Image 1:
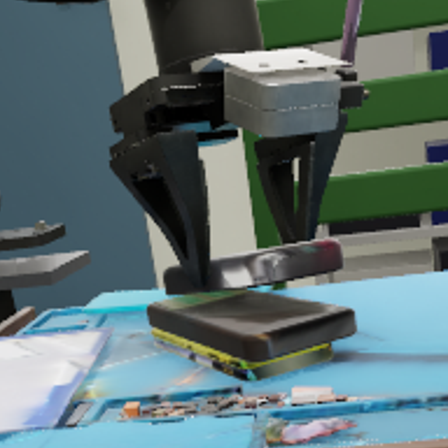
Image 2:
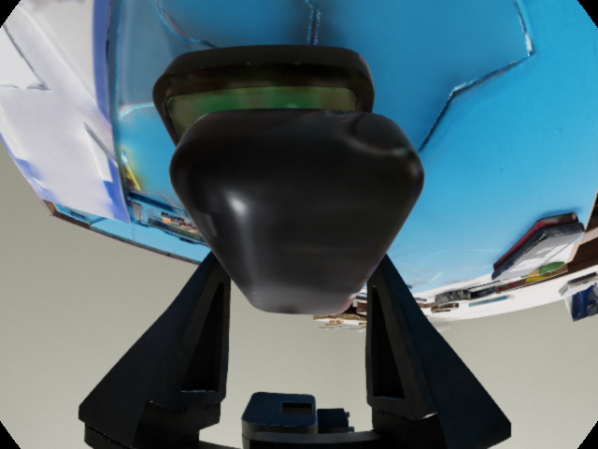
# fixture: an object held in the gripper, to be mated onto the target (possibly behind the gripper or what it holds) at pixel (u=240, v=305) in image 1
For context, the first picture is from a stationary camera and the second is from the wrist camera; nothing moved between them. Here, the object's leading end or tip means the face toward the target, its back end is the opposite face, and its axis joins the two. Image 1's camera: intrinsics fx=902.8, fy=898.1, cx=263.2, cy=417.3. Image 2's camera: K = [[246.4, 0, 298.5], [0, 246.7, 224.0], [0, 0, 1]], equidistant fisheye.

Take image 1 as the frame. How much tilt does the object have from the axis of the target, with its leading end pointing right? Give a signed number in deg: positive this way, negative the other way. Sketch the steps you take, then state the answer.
Leading end at (249, 283)
10 mm back along its center line: (245, 265)
If it were straight, that would be at (246, 265)
The difference has a component of 0.8 px left
At about 1.83 px/mm, that's 0.8 / 1.83 = 0.4 mm
Its back end leans asin(0.4 / 10) = 2° that way, so its leading end points right
Answer: 2
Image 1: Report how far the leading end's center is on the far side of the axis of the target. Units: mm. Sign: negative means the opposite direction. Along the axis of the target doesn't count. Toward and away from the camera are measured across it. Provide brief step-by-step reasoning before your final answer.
Image 1: leading end at (249, 283), target at (240, 305)
Image 2: leading end at (293, 241), target at (278, 217)
Let g be the gap along the axis, d the offset away from image 1's camera, and s the offset to the right in image 1
s ≈ 6.5 mm
In image 1 it looks 11.2 mm out along the axis: 0.98 g + 0.21 d = 11.2
In image 2 it looks 9.0 mm out along the axis: 0.88 g - 0.44 d + 0.16 s = 9.0
Solving: g = 10.7 mm, d = 3.3 mm
Answer: 3.3
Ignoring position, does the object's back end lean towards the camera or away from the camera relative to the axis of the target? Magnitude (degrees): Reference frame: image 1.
Away, 8 degrees
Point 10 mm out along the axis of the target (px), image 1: (237, 287)
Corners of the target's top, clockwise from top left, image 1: (141, 303), (231, 282), (356, 307), (251, 336)
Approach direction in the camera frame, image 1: [0.13, 0.94, 0.33]
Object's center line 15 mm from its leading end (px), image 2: (292, 275)
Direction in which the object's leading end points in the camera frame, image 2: [0.03, -0.82, 0.58]
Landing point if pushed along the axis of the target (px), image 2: (295, 218)
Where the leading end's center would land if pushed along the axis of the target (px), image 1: (251, 302)
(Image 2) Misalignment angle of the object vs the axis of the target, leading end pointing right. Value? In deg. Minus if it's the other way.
-1
